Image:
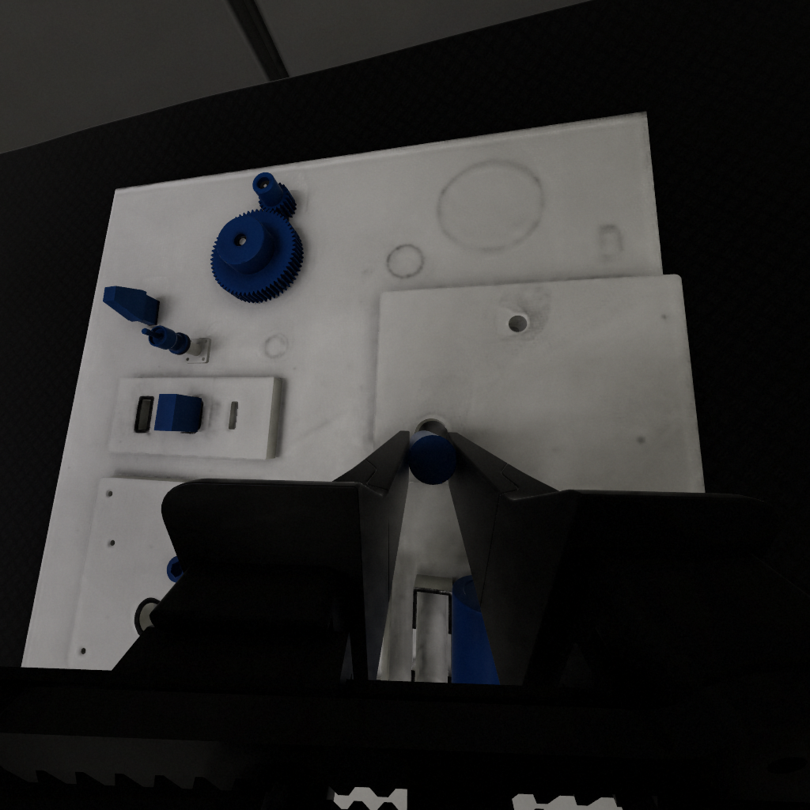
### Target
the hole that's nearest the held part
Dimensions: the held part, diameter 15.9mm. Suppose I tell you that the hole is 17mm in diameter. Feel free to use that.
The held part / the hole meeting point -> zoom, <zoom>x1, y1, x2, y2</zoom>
<zoom>380, 380, 490, 490</zoom>
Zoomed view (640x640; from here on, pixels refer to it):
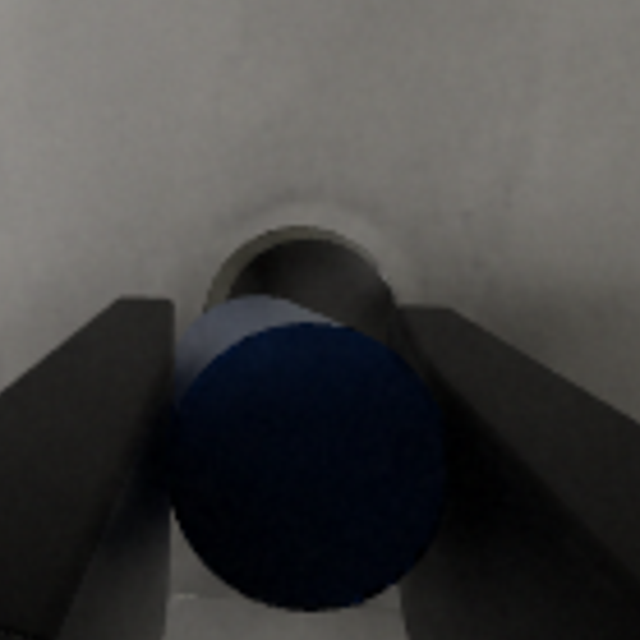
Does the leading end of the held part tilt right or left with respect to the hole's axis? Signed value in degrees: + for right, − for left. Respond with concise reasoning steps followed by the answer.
Leading end at [257, 387]
30 mm back along its center line: [283, 427]
If it were straight, that would be at [218, 395]
The difference has a component of 64.8 px right
At about 14.75 px/mm, that's 64.8 / 14.75 = 4.4 mm
Its rear end leans asin(4.4 / 30) = 8° that way, so its leading end points left
Answer: -8
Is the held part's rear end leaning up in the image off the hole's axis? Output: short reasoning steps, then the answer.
Leading end at [257, 387]
30 mm back along its center line: [283, 427]
If it were straight, that would be at [218, 395]
The difference has a component of 32.7 px down in the image
At about 14.98 px/mm, that's 32.7 / 14.98 = 2.2 mm
Its rear end leans asin(2.2 / 30) = 4° that way, so its leading end points up in the image
Answer: No
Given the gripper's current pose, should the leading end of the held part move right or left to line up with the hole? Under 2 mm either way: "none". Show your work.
Leading end at [257, 387], hole at [300, 323]
Gap along the axis ≈ 3.1 mm
Pushed straight in, it lands at [260, 387]
Its miss has a component of 40.7 px left
Scale that way ≈ 11.28 px/mm
Offset = 40.7 / 11.28 = 3.6 mm
Answer: Right
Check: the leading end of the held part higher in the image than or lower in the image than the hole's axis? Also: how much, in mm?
Lower, 5.6 mm
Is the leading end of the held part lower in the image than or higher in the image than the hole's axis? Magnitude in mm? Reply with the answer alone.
Lower, 5.6 mm
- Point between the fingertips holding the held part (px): [258, 373]
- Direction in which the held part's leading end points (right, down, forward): [0.01, 0.06, 1.00]
